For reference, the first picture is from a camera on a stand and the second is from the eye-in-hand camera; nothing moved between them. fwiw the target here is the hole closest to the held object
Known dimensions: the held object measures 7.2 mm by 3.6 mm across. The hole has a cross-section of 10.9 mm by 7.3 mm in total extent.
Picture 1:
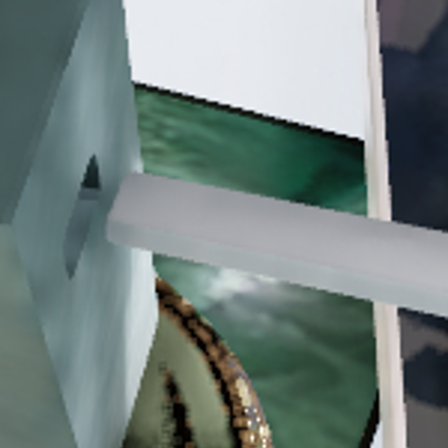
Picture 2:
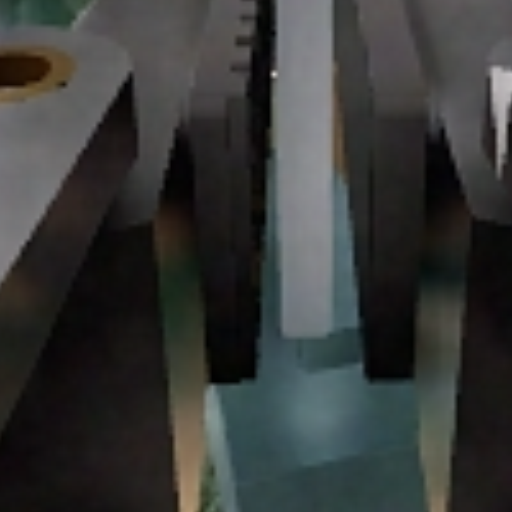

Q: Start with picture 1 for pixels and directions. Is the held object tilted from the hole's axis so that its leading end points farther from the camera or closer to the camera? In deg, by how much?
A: 2.7 degrees closer
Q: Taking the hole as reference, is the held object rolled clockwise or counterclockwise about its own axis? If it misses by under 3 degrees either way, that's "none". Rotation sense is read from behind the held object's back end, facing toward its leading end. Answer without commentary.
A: clockwise
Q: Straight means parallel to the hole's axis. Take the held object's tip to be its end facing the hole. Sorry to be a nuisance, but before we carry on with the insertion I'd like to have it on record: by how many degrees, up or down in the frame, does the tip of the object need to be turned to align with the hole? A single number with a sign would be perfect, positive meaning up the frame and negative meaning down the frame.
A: -3.2°
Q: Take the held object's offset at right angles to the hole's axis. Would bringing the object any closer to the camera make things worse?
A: No
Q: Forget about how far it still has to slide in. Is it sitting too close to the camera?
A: No
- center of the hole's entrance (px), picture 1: [82, 217]
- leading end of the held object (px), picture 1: [114, 204]
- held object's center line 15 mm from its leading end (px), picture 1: [279, 239]
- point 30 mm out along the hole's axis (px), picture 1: [444, 273]
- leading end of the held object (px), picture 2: [305, 330]
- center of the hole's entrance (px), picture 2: [334, 349]
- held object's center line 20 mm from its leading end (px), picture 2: [305, 215]
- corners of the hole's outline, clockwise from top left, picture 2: [291, 338], [363, 325], [377, 360], [303, 375]
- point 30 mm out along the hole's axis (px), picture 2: [334, 180]
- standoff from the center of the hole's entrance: 1.8 mm
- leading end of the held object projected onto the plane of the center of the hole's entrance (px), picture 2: [306, 339]
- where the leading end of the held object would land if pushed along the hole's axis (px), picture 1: [95, 202]
